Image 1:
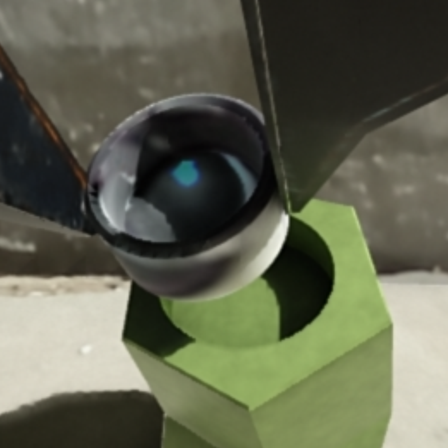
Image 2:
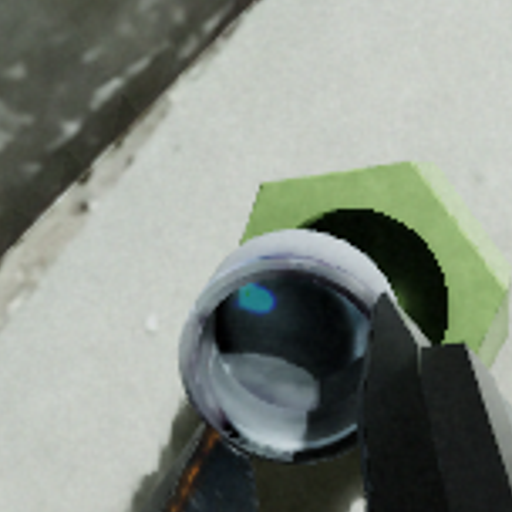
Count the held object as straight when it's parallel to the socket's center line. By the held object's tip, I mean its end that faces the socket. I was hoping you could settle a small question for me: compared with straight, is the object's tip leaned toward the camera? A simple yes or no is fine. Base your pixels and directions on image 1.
No

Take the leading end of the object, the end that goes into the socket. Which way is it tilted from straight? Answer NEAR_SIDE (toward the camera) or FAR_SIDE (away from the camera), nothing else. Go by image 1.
FAR_SIDE

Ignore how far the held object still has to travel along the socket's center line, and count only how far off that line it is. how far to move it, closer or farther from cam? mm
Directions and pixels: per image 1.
closer, 3.5 mm

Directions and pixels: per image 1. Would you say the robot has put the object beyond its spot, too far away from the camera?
Yes

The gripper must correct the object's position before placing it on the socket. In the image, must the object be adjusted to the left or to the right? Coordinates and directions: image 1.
To the right

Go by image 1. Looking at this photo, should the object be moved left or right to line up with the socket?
It should be moved right.

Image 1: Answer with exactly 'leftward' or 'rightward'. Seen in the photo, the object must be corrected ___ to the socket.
rightward
